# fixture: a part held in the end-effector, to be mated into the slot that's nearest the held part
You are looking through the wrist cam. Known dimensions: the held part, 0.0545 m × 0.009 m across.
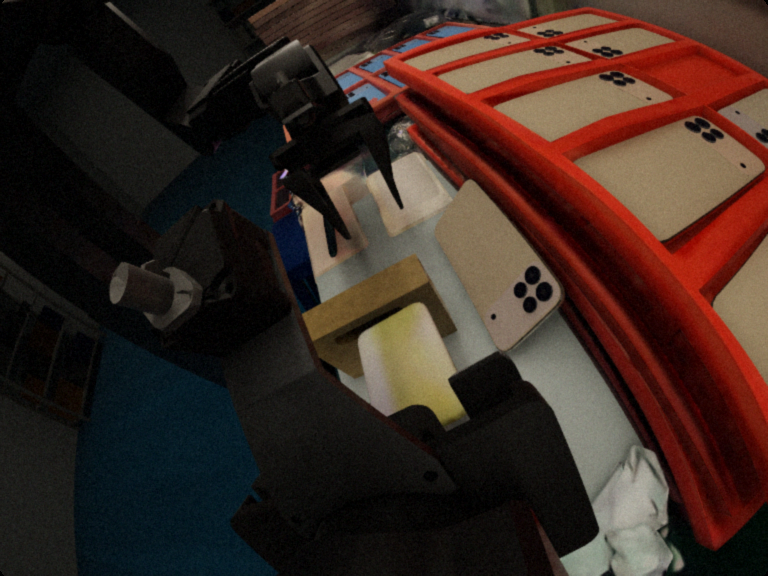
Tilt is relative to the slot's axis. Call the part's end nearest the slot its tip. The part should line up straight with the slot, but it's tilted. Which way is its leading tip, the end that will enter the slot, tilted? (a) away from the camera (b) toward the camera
a

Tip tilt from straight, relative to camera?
12° away from the camera.

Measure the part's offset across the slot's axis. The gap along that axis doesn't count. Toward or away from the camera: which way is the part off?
Toward the camera

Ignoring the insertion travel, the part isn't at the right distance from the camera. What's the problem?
It's too close to the camera.

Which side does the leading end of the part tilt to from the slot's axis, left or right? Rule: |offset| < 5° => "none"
none

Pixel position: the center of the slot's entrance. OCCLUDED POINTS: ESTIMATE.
(369, 327)

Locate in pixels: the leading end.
(389, 319)

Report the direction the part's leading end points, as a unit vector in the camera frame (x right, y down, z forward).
[-0.21, -0.58, 0.79]

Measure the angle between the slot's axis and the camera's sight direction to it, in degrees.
56

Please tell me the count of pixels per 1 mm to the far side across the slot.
0.7

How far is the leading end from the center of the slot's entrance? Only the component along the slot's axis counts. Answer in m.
0.0121 m

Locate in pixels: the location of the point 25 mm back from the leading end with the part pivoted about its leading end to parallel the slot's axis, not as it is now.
(399, 349)

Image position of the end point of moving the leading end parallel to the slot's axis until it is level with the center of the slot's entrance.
(385, 306)
